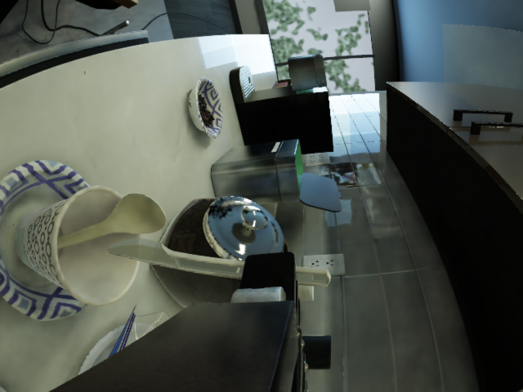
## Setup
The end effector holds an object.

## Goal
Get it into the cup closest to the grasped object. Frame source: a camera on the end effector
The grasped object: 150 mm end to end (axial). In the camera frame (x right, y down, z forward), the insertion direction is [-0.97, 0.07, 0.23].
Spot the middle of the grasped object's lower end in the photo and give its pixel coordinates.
[107, 249]

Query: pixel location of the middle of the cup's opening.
[103, 247]

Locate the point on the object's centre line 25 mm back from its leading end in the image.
[128, 254]

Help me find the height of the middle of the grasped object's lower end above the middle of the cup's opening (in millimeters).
3.2

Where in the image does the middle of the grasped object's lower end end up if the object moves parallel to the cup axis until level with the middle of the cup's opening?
[104, 249]

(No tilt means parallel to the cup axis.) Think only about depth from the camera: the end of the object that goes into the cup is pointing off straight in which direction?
Away from the camera

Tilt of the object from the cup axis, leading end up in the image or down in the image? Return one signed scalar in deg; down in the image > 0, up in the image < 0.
-5

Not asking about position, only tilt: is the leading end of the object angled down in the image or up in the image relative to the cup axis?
Up

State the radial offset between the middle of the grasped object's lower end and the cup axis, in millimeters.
1.9
